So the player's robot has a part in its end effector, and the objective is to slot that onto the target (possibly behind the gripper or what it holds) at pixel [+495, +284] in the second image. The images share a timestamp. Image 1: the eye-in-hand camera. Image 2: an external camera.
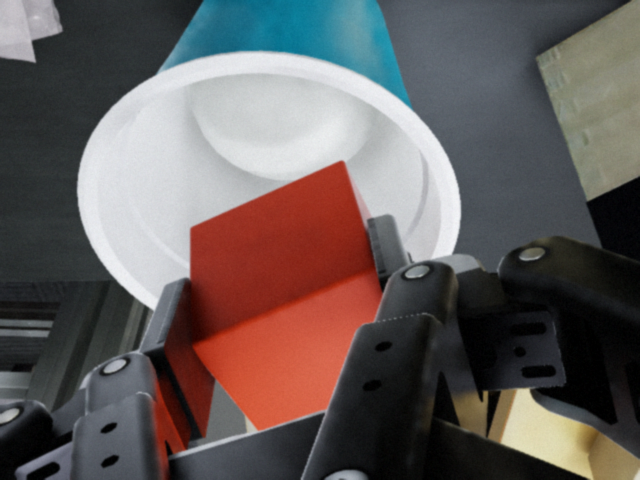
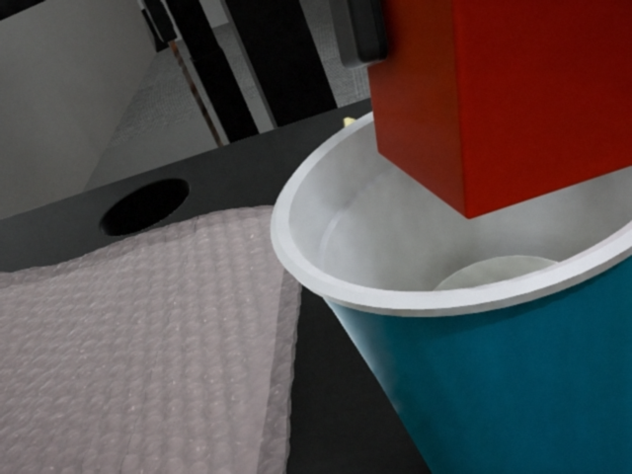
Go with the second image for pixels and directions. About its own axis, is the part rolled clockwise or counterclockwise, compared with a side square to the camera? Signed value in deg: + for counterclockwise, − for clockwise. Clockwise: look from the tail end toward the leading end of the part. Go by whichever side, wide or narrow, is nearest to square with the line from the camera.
32
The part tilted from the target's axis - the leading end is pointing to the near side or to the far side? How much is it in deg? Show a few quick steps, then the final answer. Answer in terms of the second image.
If it were straight, the part would be seen about 60° from end-on
It's seen about 66° from end-on
Its tail end leans 66 - 60 = 6° to the far side, so its leading end points to the near side
Answer: 6° to the near side
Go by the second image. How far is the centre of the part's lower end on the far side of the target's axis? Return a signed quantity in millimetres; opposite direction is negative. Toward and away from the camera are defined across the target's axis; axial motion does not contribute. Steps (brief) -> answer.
The second image: leading end at (501, 157), target at (495, 284)
The first image: leading end at (299, 251), target at (280, 137)
Let g be the gap along the axis, d the offset away from the second image's camera, and s the offset to the right in the second image
s ≈ 8.6 mm
In the second image it looks 28.0 mm out along the axis: 0.77 g + 0.64 d - 0.02 s = 28.0
In the first image it looks 29.8 mm out along the axis: 0.57 g - 0.82 d - 0.08 s = 29.8
Solving: g = 42.8 mm, d = -7.4 mm
Answer: -7.4
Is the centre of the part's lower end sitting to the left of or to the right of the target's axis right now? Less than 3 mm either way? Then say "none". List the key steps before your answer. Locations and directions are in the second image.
Leading end at (501, 157), target at (495, 284)
Gap along the axis ≈ 42.9 mm
Pushed straight on, it lands at (532, 295)
Its miss has a component of 32.9 px right
Scale that way ≈ 3.84 px/mm
Offset = 32.9 / 3.84 = 8.6 mm
Answer: Right
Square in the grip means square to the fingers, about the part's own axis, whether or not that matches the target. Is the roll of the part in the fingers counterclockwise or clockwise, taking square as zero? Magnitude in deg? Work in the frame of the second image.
7° counterclockwise
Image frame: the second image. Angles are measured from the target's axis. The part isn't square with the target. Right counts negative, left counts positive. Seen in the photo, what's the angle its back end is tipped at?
-9°
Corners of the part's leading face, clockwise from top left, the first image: (188, 226), (343, 157), (400, 274), (263, 332)
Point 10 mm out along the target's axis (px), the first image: (277, 156)
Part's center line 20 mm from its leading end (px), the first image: (308, 300)
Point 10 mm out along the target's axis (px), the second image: (488, 256)
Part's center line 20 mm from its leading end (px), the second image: (498, 72)
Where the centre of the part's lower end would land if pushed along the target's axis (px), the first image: (307, 158)
